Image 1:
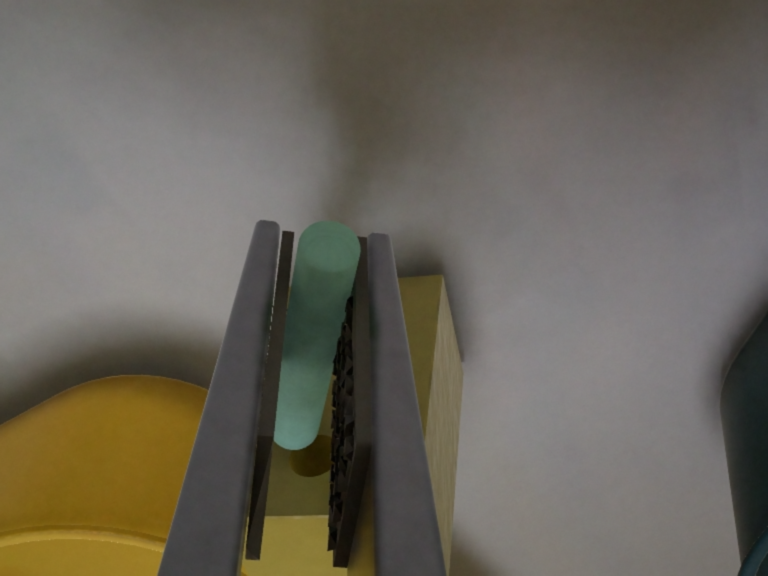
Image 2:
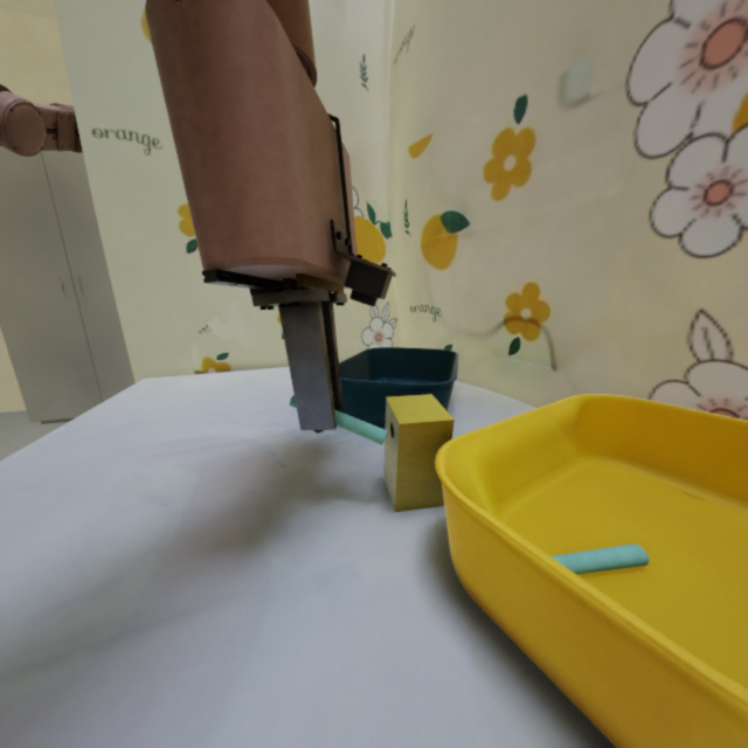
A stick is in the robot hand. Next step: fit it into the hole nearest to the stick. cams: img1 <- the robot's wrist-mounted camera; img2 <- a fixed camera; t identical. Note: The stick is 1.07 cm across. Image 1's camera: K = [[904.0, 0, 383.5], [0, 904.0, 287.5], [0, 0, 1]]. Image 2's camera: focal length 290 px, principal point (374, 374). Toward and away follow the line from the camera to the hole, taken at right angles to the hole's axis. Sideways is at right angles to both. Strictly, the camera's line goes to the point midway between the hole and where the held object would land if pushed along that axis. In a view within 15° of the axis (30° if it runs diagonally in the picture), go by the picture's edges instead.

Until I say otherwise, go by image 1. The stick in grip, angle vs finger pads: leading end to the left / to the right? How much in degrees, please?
0°

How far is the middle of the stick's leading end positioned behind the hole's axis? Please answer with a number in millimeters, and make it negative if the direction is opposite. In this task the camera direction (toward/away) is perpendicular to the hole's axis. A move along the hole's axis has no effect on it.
+4.7

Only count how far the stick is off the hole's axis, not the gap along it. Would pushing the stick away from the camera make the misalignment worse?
Yes

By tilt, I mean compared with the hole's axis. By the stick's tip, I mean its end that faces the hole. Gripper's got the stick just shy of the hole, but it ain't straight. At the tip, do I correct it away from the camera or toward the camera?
Toward

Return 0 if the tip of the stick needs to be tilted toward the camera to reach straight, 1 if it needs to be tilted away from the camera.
0

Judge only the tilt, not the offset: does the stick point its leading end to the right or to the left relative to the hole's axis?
Left

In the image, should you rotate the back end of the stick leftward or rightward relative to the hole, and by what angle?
Leftward, 12°
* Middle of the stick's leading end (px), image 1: (293, 426)
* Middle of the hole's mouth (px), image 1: (314, 455)
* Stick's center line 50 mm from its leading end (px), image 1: (315, 318)
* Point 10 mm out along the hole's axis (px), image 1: (302, 425)
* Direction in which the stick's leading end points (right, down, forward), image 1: [-0.16, 0.49, 0.86]
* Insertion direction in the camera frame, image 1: [0.20, 0.75, 0.63]
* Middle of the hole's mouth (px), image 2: (392, 430)
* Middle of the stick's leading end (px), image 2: (385, 437)
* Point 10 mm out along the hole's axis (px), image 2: (378, 431)
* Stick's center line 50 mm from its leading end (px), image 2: (321, 411)
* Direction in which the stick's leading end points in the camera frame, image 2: [0.93, 0.36, -0.10]
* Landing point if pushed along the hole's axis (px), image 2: (393, 437)
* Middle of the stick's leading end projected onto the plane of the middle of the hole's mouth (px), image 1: (300, 444)
